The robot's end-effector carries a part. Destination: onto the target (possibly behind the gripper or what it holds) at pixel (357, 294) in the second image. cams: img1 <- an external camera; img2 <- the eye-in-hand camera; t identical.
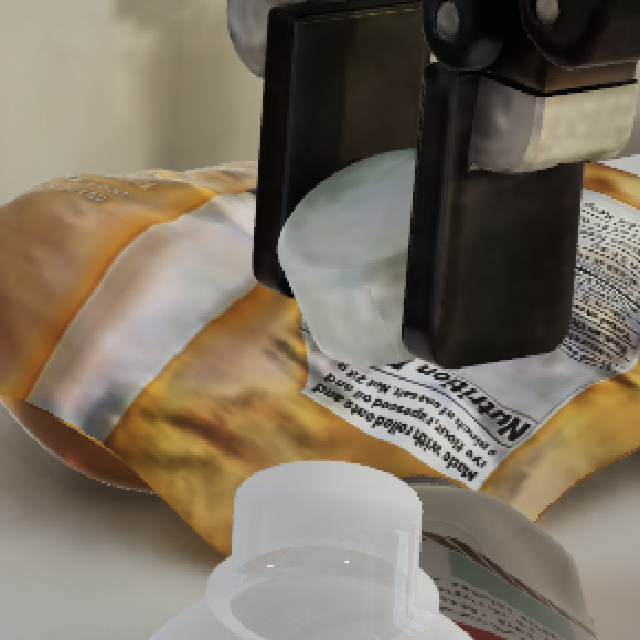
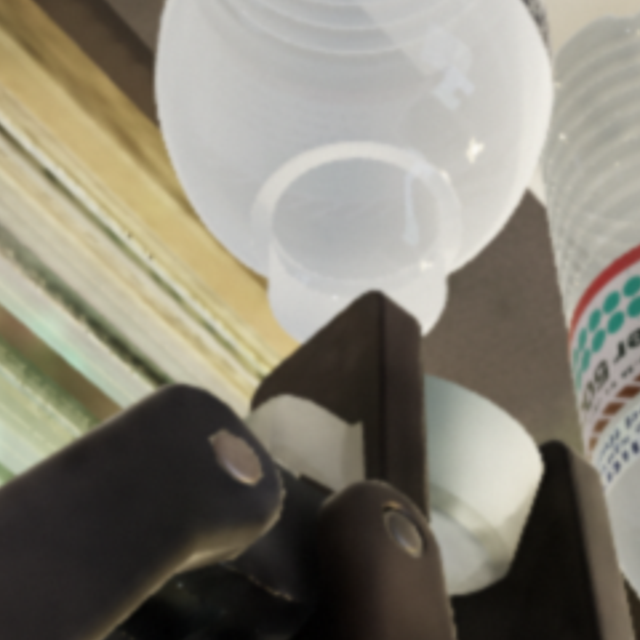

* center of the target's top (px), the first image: (328, 504)
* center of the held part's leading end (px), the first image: (413, 296)
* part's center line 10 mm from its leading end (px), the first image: (386, 234)
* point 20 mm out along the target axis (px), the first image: (337, 364)
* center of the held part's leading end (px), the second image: (432, 438)
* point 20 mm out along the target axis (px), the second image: (359, 401)
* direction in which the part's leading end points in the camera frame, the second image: [0.35, -0.77, 0.53]
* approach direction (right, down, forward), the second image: [-0.02, -0.68, 0.73]
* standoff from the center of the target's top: 29.2 mm
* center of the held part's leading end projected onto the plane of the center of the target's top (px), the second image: (422, 277)
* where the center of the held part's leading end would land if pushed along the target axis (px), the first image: (399, 502)

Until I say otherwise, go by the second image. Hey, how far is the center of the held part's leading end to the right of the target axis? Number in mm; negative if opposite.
8.8

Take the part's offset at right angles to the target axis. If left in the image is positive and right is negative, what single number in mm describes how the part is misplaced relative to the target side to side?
-8.8 mm

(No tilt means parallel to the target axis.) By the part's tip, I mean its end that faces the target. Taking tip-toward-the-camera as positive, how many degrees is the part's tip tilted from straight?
11 degrees

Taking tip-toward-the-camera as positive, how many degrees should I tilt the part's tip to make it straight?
-11 degrees

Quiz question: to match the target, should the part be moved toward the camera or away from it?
Away from it

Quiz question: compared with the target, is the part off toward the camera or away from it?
Toward it

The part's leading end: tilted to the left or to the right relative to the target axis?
right

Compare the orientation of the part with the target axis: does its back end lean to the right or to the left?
left

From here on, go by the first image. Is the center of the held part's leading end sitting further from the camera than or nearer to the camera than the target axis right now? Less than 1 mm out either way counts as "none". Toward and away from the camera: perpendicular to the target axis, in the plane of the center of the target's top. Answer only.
further
